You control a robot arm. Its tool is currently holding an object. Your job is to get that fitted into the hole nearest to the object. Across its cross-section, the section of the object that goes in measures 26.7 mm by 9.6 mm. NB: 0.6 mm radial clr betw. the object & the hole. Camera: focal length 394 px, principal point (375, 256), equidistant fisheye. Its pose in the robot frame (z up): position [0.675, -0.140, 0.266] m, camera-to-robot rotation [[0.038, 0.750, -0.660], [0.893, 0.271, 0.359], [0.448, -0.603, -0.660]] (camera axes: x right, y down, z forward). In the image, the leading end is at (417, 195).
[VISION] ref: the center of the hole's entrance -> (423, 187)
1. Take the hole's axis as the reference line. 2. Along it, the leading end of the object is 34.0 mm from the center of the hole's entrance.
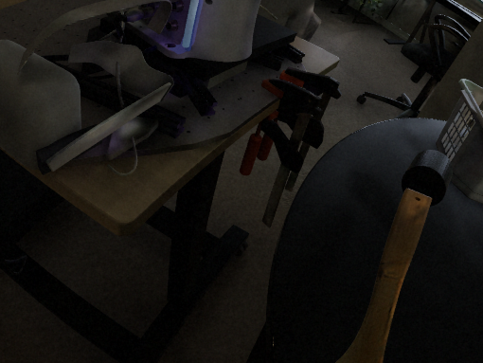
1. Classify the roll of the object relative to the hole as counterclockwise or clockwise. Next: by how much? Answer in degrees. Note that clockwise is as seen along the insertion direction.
Clockwise, 2 degrees
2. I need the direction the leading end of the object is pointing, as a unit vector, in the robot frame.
[-0.95, 0.32, -0.01]
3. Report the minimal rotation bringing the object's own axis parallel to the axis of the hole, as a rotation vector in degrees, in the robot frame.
[0, 1, -4]
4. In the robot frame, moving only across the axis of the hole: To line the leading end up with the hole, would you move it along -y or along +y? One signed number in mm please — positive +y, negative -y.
2
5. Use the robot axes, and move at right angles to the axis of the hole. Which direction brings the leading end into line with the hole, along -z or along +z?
-z
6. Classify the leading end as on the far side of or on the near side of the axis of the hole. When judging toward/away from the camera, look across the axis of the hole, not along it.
Near side
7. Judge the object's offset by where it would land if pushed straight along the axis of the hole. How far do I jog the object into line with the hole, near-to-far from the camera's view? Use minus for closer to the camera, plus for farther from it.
+9 mm
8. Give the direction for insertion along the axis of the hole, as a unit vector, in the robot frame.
[-0.92, 0.40, 0.00]
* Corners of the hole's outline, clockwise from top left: (412, 177), (437, 188), (434, 196), (409, 186)
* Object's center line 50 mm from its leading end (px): (408, 225)
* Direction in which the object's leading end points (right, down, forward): [0.25, -0.61, 0.75]
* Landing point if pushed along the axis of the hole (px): (425, 180)
